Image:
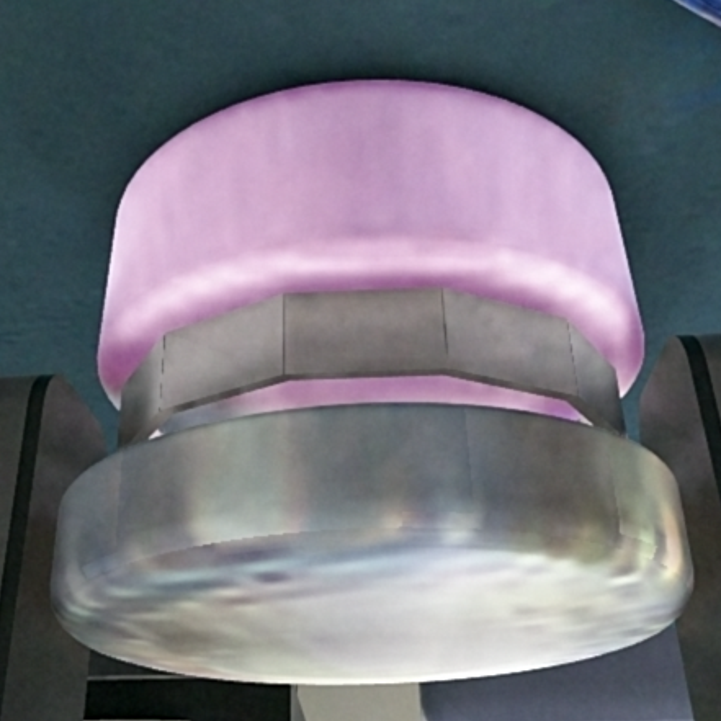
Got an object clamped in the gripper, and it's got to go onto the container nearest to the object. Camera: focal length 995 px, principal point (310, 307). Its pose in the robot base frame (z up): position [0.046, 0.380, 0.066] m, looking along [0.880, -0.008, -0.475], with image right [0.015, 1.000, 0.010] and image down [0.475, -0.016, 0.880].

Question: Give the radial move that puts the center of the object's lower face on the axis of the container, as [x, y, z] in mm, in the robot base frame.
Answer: [6.1, 0.8, 0.0]
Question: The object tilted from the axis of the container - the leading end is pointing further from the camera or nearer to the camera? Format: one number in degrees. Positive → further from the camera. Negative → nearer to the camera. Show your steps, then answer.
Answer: If it were straight, the object would be seen about 74° from end-on
It's seen about 73° from end-on
Its tail end leans 74 - 73 = 1° nearer to the camera, so its leading end points further from the camera
Answer: 1
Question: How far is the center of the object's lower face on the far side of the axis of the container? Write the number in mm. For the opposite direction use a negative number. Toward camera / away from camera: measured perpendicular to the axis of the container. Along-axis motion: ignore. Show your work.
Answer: Leading end at (366, 523), container at (369, 472)
Gap along the axis ≈ 7.4 mm
Pushed straight on, it lands at (363, 453)
Its miss has a component of 19.2 px nearer to the camera
Scale that way ≈ 3.16 px/mm
Offset = 19.2 / 3.16 = 6.1 mm
Answer: -6.1
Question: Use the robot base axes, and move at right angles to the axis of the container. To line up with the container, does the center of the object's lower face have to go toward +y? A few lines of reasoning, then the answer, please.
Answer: Move to the right ≈ 0.5 mm, along [-0.05, 1.00, 0.00]
Move further from the camera ≈ 6.1 mm, along [1.00, 0.05, 0.00]
y: 0.5 × 1.0 + 6.1 × 0.05 = 0.8 mm
Answer: yes
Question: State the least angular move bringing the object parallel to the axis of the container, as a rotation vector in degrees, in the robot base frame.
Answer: [1, 1, 0]
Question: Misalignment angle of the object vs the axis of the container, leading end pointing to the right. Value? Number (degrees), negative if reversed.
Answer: -1
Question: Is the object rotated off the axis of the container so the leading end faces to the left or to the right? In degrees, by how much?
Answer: left, 1°
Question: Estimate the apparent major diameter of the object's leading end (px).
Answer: 618 px
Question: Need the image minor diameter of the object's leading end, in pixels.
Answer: 195 px
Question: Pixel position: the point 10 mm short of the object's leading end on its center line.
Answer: (371, 625)
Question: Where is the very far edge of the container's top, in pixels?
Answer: (371, 538)
